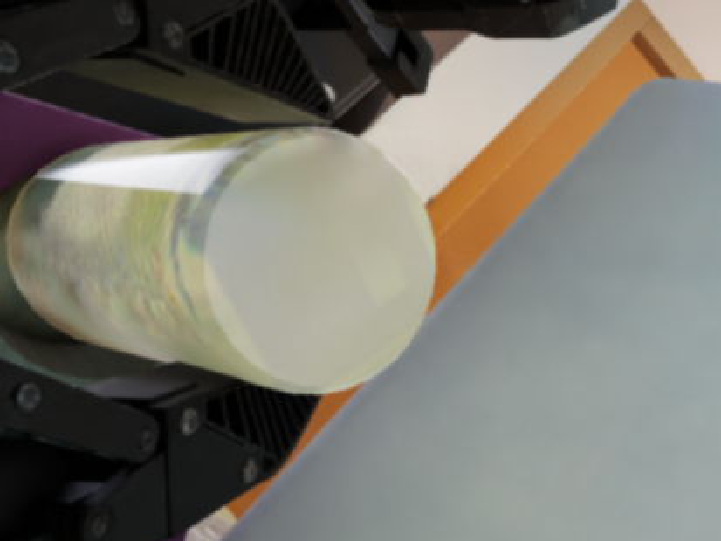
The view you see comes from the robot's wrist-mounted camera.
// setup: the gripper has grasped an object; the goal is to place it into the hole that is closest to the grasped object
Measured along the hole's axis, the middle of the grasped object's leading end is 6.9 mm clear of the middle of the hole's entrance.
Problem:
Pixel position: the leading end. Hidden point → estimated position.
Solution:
(135, 247)

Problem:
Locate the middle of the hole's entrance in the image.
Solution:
(113, 282)

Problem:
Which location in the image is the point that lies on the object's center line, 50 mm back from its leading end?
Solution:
(191, 252)

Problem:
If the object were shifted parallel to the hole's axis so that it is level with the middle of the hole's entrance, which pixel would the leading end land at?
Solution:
(128, 243)

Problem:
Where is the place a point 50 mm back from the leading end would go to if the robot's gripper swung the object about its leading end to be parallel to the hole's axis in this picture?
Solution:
(190, 286)

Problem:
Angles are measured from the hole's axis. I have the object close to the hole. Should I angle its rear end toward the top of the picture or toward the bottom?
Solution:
Bottom

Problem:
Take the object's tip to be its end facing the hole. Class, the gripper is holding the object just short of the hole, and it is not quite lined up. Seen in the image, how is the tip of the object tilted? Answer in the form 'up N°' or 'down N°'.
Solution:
down 10.9°

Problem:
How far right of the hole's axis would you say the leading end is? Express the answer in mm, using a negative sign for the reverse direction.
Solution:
7.4

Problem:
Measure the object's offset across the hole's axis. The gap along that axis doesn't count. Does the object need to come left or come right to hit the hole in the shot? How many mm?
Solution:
Left, 7.4 mm

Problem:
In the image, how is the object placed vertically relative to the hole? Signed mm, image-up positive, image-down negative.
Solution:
+12.4 mm

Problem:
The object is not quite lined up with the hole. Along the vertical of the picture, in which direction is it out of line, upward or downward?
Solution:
Upward

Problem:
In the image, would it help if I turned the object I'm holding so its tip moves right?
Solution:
Yes

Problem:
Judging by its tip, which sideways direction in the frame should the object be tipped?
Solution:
Right
